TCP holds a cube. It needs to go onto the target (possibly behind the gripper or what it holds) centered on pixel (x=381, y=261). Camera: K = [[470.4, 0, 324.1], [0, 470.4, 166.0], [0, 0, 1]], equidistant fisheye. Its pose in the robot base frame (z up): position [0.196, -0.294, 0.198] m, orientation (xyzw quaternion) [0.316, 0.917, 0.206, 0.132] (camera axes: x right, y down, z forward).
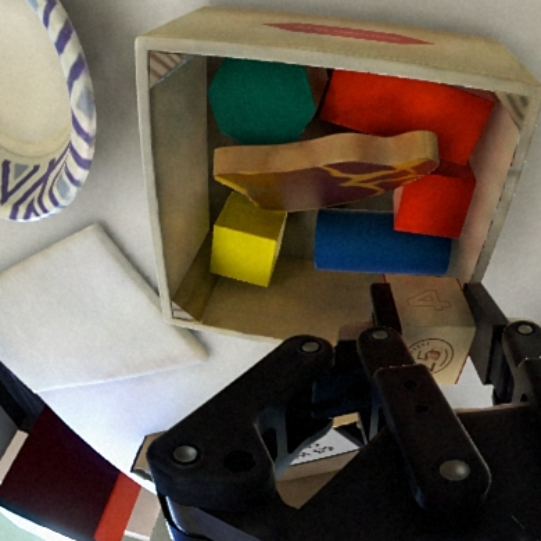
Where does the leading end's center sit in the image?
(413, 305)
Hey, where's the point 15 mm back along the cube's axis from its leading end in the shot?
(419, 330)
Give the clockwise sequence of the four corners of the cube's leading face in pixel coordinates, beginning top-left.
(382, 272), (457, 277), (440, 333), (369, 330)
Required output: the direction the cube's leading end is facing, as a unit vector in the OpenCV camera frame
[0.00, -0.36, 0.93]
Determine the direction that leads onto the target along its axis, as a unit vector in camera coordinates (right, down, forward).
[0.11, -0.46, 0.88]
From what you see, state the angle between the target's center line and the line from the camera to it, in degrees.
39.0 deg
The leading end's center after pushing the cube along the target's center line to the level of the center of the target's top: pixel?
(410, 256)
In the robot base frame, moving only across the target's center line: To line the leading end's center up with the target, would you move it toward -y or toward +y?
-y
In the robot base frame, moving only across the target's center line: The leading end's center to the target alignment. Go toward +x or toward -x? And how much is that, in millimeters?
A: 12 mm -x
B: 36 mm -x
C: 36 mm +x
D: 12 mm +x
D
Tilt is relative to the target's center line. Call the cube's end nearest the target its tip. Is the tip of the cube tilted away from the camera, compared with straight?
Yes
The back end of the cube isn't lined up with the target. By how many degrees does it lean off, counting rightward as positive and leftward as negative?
+7.2°
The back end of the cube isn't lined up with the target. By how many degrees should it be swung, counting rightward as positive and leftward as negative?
-7.2°
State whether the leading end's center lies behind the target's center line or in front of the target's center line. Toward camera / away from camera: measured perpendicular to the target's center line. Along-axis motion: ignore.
in front
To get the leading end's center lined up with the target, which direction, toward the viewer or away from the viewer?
away
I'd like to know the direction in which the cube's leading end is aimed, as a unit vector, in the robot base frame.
[0.16, 0.01, -0.99]
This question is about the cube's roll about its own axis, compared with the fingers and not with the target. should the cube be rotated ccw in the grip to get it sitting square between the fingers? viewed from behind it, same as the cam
yes
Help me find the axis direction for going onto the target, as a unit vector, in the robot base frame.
[0.00, 0.00, -1.00]
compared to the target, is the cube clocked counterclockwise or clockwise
clockwise
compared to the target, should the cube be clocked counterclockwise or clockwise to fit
counterclockwise
